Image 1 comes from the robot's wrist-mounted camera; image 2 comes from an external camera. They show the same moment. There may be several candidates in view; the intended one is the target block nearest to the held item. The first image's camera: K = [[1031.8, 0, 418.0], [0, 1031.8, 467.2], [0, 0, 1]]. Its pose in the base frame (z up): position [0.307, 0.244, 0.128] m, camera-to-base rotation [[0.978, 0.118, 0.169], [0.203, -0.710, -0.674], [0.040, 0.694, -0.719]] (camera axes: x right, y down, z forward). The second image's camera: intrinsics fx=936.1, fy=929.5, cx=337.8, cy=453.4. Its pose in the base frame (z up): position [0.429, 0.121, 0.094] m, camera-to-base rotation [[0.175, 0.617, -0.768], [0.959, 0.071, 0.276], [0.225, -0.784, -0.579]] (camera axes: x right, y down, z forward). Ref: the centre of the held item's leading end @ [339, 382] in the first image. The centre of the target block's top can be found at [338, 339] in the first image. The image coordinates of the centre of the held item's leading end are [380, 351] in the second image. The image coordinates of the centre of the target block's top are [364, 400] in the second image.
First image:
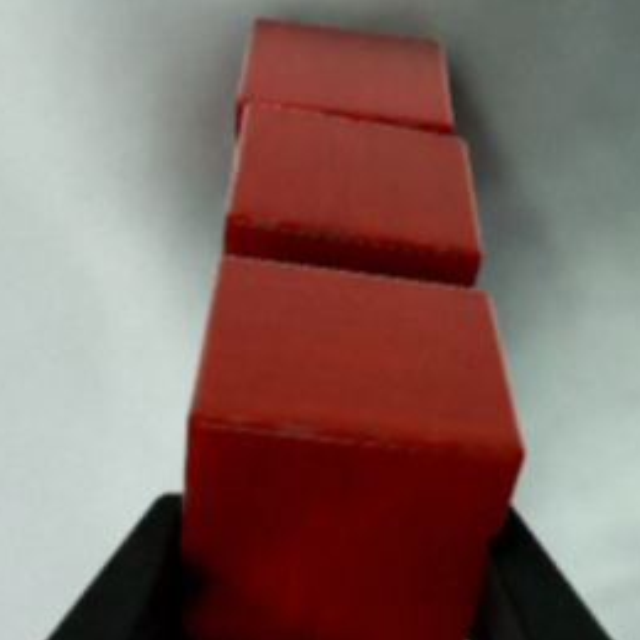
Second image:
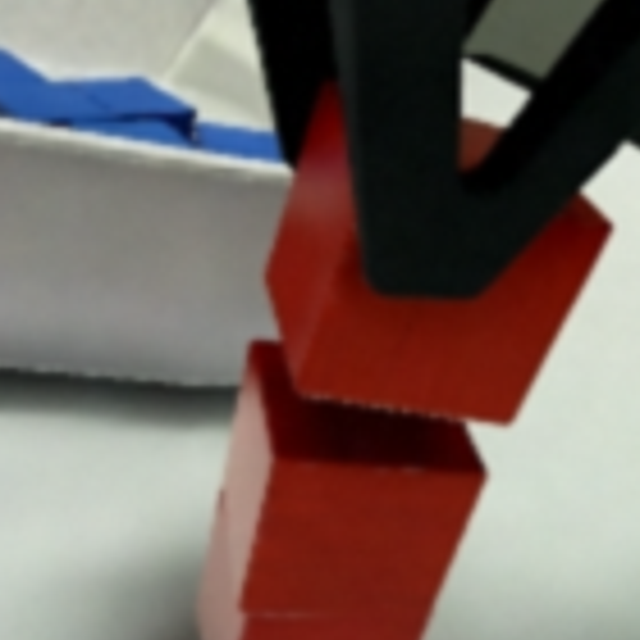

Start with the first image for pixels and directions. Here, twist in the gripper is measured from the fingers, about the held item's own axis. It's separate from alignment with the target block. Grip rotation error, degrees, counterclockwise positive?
-8°

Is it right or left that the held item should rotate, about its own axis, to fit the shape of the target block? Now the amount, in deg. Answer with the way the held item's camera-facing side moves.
1° right

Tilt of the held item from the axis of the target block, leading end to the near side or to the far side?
Far side

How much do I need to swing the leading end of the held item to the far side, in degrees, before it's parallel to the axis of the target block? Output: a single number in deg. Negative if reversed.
-5

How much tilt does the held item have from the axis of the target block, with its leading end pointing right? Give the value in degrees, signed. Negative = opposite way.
-1

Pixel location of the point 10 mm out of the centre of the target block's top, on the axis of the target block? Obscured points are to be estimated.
[337, 388]

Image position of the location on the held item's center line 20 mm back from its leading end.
[339, 487]

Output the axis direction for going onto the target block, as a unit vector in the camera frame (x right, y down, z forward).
[-0.04, -0.69, 0.72]

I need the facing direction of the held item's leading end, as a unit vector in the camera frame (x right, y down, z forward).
[-0.06, -0.63, 0.77]

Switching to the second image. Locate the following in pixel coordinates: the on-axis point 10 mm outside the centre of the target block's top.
[381, 344]

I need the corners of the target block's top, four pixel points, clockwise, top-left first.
[249, 334], [436, 354], [494, 474], [273, 458]

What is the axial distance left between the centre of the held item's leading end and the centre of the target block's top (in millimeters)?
9.0

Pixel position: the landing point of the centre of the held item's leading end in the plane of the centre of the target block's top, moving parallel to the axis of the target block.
[365, 401]

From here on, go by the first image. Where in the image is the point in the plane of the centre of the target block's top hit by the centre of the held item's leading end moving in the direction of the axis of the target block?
[340, 339]
